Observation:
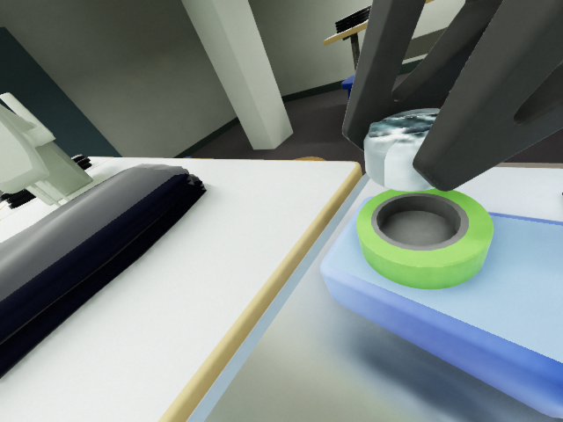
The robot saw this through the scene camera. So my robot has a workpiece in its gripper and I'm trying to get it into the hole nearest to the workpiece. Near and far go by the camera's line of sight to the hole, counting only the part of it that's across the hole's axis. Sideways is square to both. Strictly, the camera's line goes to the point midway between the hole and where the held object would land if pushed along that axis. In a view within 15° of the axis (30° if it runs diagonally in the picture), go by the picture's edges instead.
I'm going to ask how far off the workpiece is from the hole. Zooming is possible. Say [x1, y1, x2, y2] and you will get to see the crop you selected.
[310, 80, 530, 300]
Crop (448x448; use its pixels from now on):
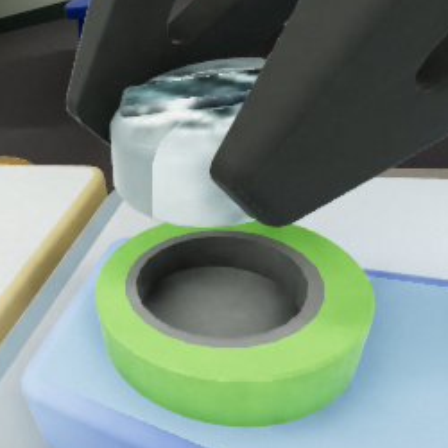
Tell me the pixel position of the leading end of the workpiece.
[204, 173]
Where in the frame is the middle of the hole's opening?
[214, 281]
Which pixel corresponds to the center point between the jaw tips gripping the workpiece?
[155, 165]
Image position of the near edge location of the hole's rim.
[215, 338]
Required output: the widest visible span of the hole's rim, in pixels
172 px
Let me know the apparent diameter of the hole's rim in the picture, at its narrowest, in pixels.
102 px
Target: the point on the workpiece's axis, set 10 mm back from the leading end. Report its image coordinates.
[211, 104]
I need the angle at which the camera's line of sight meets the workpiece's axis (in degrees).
55°
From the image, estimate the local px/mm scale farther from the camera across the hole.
4.3
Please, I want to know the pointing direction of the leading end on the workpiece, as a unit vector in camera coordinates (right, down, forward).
[0.32, 0.69, 0.65]
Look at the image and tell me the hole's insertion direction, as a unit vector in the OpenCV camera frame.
[0.36, 0.73, 0.58]
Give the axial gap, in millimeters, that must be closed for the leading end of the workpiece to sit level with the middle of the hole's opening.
22 mm
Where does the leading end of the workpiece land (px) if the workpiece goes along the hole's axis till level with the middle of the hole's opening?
[205, 286]
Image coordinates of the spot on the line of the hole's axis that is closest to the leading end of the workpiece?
[215, 168]
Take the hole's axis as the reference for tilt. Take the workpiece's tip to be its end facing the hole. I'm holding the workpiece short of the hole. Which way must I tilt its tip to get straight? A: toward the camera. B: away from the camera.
A
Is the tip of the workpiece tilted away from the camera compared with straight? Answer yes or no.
yes
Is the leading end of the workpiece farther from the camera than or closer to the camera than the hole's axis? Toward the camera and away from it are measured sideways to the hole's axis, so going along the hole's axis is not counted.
closer
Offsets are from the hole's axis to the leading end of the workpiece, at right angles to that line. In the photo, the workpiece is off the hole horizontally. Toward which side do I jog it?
The right side
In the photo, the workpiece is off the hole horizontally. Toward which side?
The left side
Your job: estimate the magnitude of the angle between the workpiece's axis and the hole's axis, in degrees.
5°
